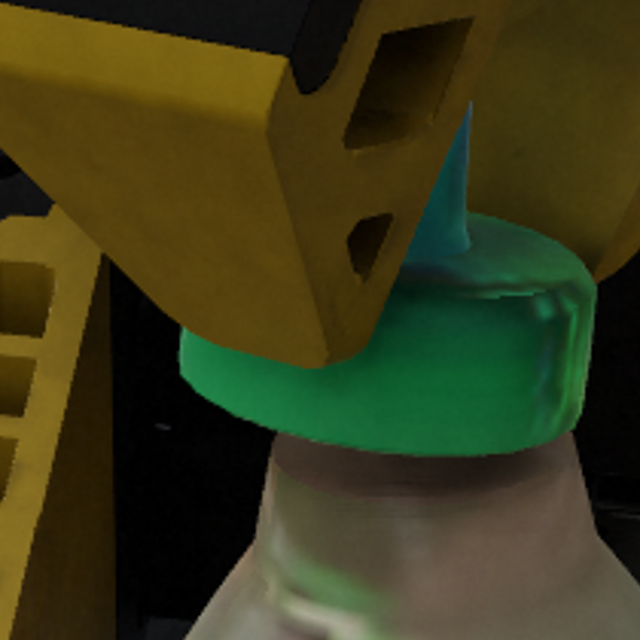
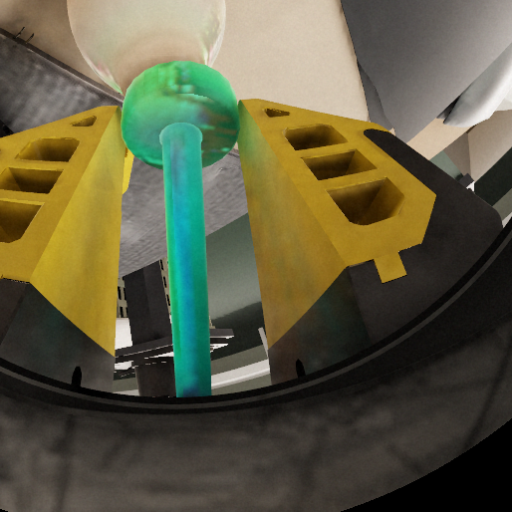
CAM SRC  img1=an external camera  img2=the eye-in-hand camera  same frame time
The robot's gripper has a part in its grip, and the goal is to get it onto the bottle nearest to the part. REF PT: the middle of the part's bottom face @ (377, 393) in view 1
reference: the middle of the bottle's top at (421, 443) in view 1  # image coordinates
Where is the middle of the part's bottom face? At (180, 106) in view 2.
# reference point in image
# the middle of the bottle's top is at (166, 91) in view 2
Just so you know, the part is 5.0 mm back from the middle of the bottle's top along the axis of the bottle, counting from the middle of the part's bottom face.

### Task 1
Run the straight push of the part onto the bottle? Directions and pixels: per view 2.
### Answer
Not yet. Tilt the part's tail end 9° to the right and 6° further from the camera, pivoting on its leading end. Shift the part 2.8 mm to the left and 2.4 mm nearer to the camera. Then guide it straight on.
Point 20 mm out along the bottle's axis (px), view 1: (415, 208)
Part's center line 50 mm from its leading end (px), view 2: (184, 269)
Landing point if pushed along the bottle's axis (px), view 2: (177, 94)
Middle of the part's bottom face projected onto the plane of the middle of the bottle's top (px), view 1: (379, 451)
